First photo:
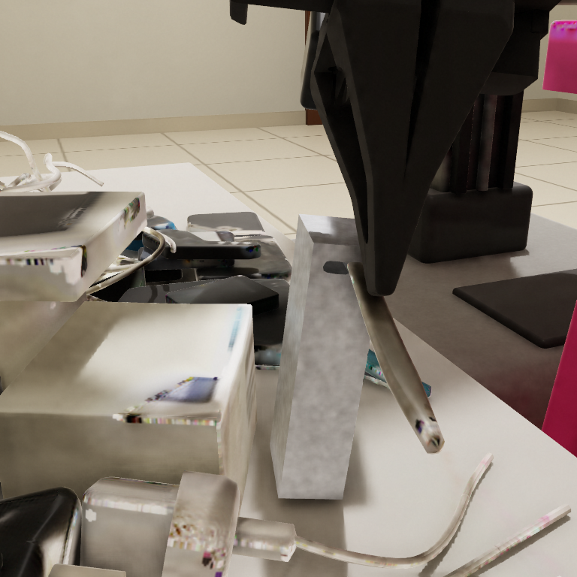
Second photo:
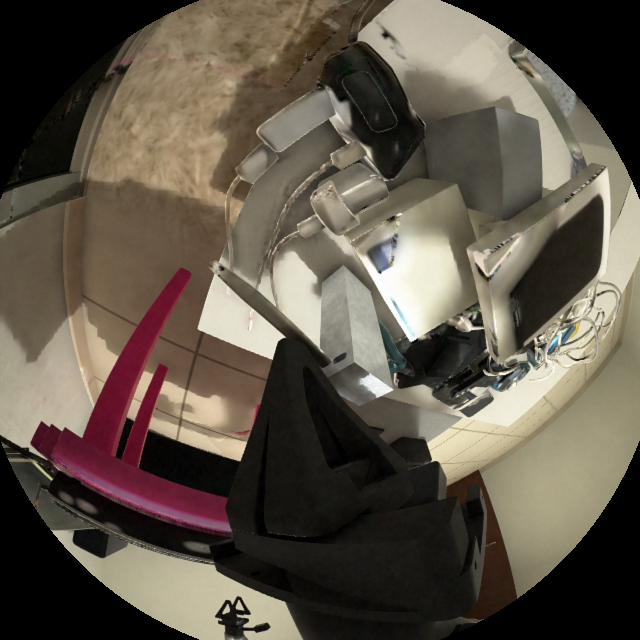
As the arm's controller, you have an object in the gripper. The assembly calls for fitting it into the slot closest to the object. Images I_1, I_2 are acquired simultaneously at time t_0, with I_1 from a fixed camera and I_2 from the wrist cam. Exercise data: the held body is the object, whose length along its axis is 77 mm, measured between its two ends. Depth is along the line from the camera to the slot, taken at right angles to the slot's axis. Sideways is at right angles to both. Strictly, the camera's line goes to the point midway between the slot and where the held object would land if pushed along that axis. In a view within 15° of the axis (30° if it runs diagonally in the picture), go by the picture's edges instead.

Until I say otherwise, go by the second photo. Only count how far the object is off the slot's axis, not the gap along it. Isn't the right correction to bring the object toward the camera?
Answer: Yes
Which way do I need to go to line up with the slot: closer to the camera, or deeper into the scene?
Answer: Closer to the camera.
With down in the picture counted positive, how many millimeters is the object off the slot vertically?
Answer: 6 mm
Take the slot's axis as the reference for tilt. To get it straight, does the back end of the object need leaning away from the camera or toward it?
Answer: Toward the camera
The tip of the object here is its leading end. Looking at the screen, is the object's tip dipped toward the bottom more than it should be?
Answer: Yes
